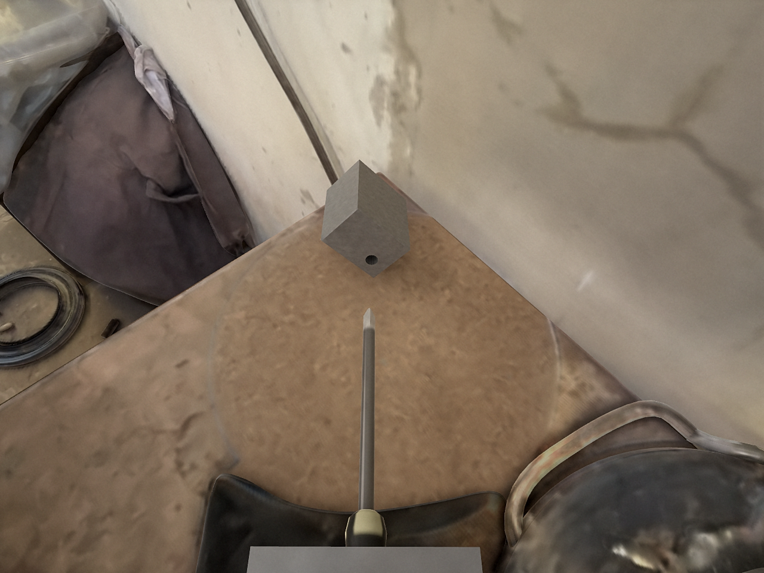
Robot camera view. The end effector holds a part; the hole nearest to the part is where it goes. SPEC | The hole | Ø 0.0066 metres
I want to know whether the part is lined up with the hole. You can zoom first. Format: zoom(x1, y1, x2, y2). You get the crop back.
zoom(270, 230, 450, 410)
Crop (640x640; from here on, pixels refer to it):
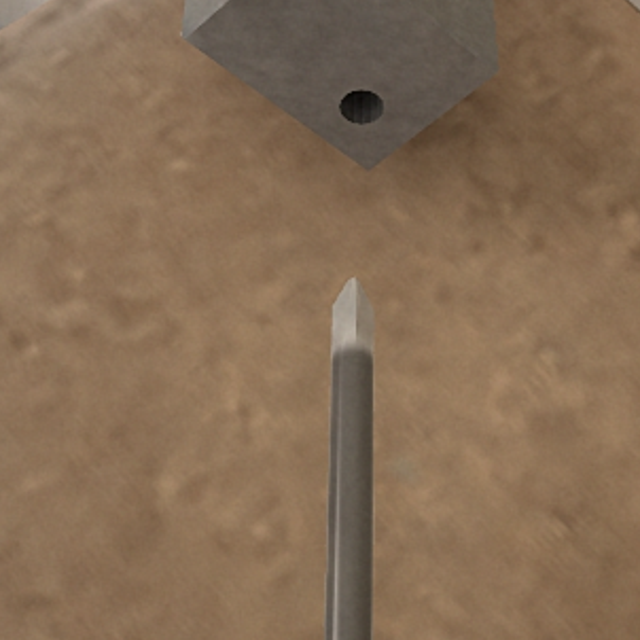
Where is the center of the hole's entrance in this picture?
[361, 107]
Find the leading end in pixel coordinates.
[353, 279]
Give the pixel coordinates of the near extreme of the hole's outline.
[361, 89]
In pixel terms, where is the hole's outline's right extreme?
[384, 107]
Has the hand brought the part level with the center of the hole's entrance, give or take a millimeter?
No
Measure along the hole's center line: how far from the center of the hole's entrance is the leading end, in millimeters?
36.8 mm
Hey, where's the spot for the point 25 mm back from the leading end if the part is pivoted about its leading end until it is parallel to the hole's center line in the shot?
[352, 430]
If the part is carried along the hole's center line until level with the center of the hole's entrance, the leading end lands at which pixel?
[354, 97]
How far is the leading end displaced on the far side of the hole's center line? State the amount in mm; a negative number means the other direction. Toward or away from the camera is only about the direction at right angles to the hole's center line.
-1.8
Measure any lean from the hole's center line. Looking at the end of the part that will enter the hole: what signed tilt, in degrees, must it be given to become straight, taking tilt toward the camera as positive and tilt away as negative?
-1.6°
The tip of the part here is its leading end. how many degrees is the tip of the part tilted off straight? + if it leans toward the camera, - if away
+1.6°
